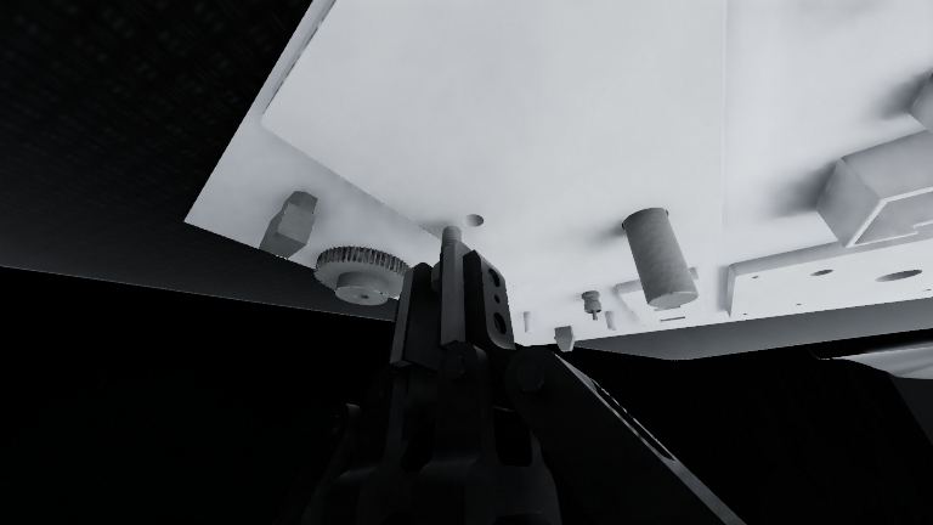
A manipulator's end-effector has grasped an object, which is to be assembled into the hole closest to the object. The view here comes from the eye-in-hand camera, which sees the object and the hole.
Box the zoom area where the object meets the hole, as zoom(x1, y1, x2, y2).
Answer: zoom(390, 190, 520, 320)
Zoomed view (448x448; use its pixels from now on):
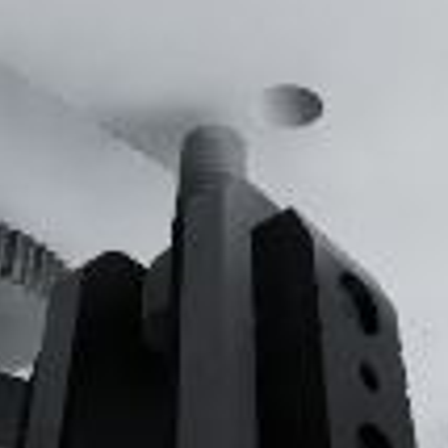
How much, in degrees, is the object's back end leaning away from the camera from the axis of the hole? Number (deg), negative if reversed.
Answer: -11
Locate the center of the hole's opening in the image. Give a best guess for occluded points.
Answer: [286, 108]
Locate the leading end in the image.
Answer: [214, 147]
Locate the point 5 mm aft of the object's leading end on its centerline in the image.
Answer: [212, 177]
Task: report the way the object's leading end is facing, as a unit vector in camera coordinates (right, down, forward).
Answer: [0.03, -0.78, 0.63]
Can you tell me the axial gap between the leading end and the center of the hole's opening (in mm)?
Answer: 5 mm
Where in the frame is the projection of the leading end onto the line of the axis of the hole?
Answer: [286, 144]
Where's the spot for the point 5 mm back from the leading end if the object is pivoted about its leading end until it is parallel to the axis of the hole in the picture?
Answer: [212, 182]
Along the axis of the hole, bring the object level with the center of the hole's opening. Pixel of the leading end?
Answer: [216, 111]
